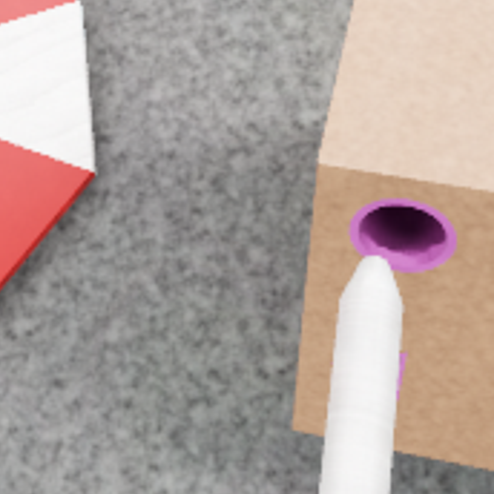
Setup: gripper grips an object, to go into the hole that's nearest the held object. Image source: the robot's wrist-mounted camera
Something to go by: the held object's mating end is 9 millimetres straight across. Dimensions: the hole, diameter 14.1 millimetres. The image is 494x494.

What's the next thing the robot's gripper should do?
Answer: Tilt the object's tail end 3° to the left and 11° toward the viewer, pivoting on its leading end. Move the object 3 mm to the right and 8 mm away from the viewer. Then push it straight in.
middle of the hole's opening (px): (402, 236)
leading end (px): (375, 261)
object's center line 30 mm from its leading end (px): (357, 455)
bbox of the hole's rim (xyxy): [358, 204, 447, 266]
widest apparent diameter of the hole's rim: 90 px
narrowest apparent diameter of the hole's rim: 60 px
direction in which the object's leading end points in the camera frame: [0.17, -0.80, 0.57]
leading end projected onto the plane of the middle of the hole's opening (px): (385, 199)
